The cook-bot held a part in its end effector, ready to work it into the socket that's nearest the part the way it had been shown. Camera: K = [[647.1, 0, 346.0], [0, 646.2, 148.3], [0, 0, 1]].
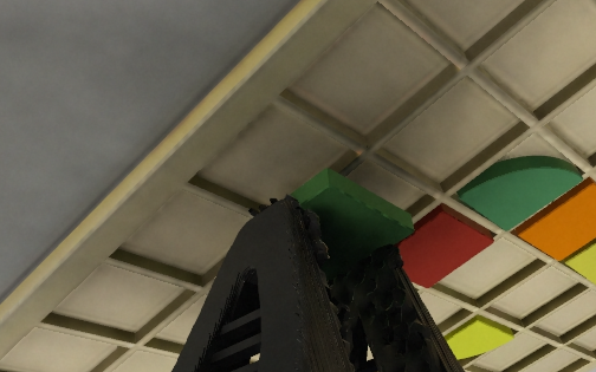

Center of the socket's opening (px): (275, 167)
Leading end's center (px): (328, 221)
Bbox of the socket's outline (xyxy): [186, 100, 360, 223]
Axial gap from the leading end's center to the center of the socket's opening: 14.0 mm
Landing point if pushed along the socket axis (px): (314, 174)

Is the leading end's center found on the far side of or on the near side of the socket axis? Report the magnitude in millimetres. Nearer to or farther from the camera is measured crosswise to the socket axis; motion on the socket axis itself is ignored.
5.5 mm to the far side

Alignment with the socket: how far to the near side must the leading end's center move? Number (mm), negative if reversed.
5.5

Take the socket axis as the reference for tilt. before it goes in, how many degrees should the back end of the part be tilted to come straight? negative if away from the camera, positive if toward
+2°

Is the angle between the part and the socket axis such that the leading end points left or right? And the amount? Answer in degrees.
8 degrees right

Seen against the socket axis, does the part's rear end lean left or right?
Left

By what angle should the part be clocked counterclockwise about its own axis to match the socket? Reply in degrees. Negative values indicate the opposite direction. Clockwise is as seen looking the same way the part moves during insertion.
-1

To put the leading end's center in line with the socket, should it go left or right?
Left

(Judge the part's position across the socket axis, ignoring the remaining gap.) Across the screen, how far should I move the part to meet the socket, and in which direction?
8.1 mm to the left
